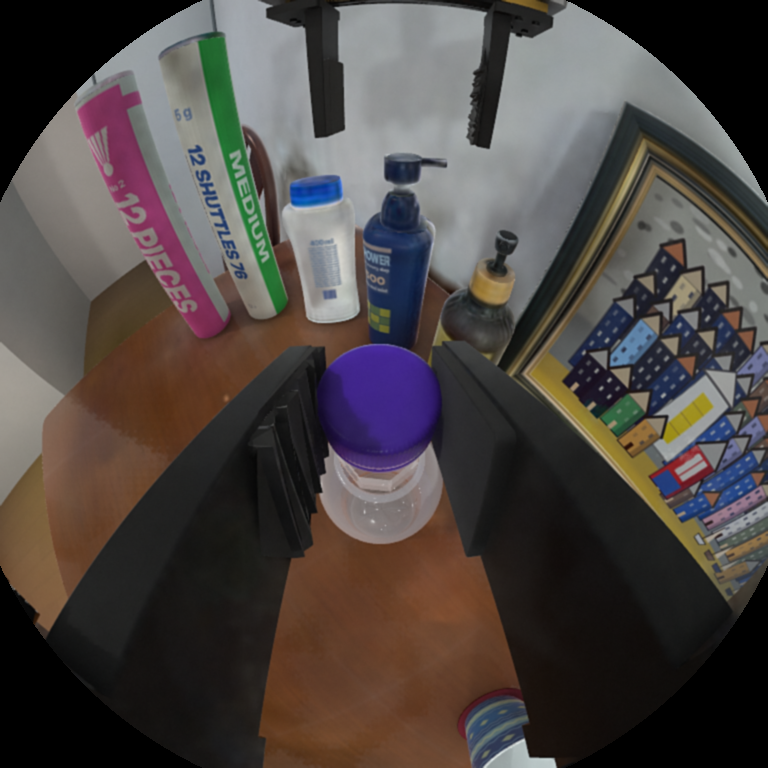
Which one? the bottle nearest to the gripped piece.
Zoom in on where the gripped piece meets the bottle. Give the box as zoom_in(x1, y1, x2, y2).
zoom_in(310, 360, 480, 530)
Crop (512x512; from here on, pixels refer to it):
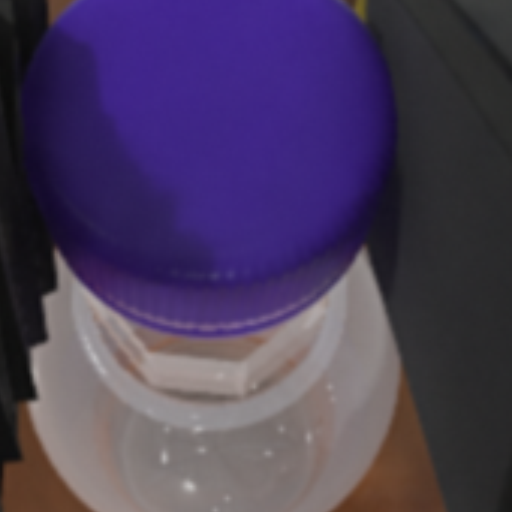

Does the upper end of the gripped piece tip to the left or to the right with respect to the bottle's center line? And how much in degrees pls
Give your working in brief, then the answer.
Bottom at (209, 184)
10 mm back along its center line: (208, 133)
If it were straight, that would be at (208, 138)
The difference has a component of 0.5 px to the right
At about 12.24 px/mm, that's 0.5 / 12.24 = 0.0 mm
Its upper end leans asin(0.0 / 10) = 0° that way
=> 0 deg

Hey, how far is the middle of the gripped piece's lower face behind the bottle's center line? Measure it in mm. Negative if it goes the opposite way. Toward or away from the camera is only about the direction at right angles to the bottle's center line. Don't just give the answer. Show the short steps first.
Bottom at (209, 184), bottle at (206, 253)
Gap along the axis ≈ 4.9 mm
Pushed straight on, it lands at (209, 203)
Its miss has a component of 49.6 px away from the viewer
Scale that way ≈ 9.82 px/mm
Offset = 49.6 / 9.82 = 5.1 mm
=> 5.1

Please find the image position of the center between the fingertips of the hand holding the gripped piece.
(206, 100)

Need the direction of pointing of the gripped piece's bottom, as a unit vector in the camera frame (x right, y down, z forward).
[-0.01, 0.53, 0.85]

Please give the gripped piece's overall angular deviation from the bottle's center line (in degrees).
3

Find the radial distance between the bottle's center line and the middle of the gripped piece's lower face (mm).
5.1
